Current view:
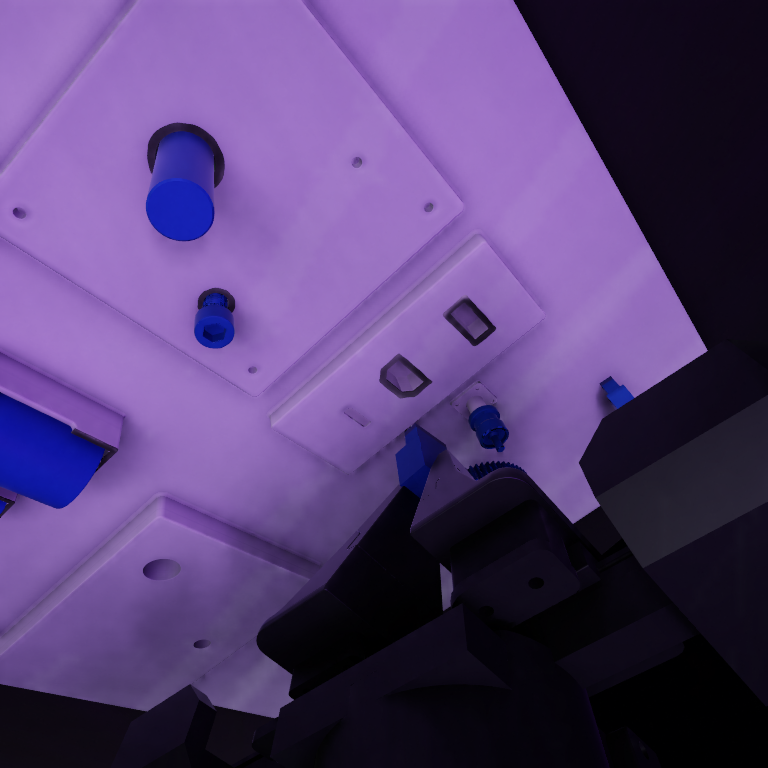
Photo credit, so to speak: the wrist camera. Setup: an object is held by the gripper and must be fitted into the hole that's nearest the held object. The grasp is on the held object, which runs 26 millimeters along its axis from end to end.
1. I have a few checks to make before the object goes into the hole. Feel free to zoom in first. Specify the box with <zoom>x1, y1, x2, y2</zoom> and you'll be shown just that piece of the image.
<zoom>310, 340, 490, 520</zoom>
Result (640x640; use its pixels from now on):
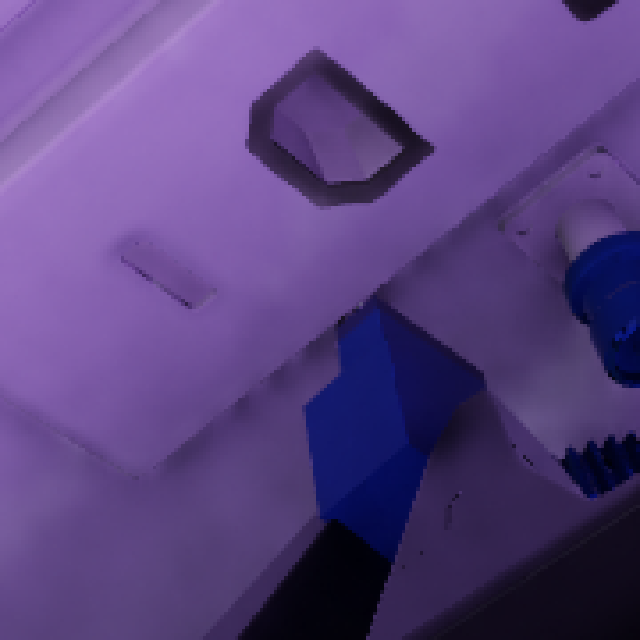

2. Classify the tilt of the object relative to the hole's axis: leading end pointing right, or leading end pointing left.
right

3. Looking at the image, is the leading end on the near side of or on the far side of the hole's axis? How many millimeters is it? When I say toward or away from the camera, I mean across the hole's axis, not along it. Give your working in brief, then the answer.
Leading end at (403, 356), hole at (331, 139)
Gap along the axis ≈ 36.0 mm
Pushed straight in, it lands at (318, 154)
Its miss has a component of 8.5 px to the far side
Scale that way ≈ 6.31 px/mm
Offset = 8.5 / 6.31 = 1.3 mm
=> far side, 1.3 mm

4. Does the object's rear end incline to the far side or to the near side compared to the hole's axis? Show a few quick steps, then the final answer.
If it were straight, the object would be seen about 47° from end-on
It's seen about 40° from end-on
Its rear end leans 47 - 40 = 7° to the near side, so its leading end points to the far side
=> near side

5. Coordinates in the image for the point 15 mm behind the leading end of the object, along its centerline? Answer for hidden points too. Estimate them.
(423, 451)

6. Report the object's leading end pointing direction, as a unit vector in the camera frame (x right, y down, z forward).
[-0.08, -0.56, 0.83]
